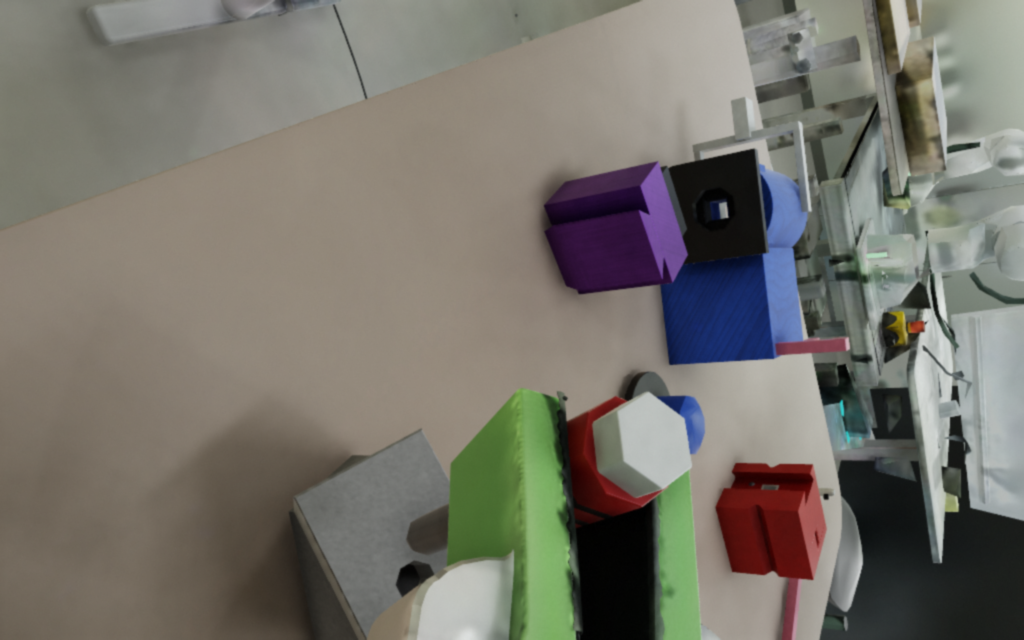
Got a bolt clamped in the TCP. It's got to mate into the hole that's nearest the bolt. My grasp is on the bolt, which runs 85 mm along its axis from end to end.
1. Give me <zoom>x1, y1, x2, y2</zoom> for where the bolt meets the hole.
<zoom>290, 440, 490, 640</zoom>
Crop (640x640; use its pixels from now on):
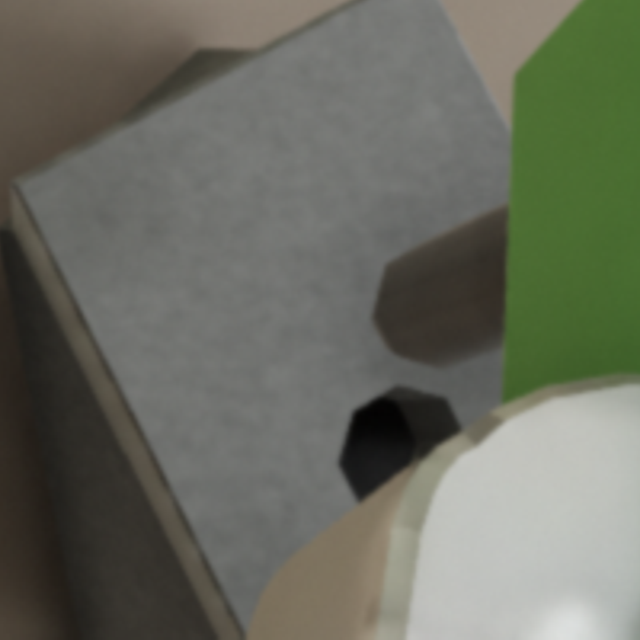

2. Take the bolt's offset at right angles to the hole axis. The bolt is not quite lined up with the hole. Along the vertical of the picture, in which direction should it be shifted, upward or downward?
Downward

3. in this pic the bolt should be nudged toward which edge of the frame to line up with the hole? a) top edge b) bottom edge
b

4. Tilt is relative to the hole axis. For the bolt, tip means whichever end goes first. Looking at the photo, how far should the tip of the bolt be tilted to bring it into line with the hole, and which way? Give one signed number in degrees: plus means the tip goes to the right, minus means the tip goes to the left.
13.9°

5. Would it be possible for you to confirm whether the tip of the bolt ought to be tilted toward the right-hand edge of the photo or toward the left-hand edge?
It ought to be tilted toward the right-hand edge.

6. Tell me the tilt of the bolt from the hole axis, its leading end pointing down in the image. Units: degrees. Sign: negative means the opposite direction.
+6.9

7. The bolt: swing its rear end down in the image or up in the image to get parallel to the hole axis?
down
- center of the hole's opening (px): (404, 453)
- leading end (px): (405, 316)
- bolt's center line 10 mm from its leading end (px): (462, 292)
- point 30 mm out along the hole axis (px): (471, 458)

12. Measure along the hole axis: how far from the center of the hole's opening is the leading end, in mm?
Hard to tell from nearly end-on: roughly 14 to 34 mm. A look from the side would help.
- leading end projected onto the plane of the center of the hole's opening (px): (371, 325)
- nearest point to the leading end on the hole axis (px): (442, 456)
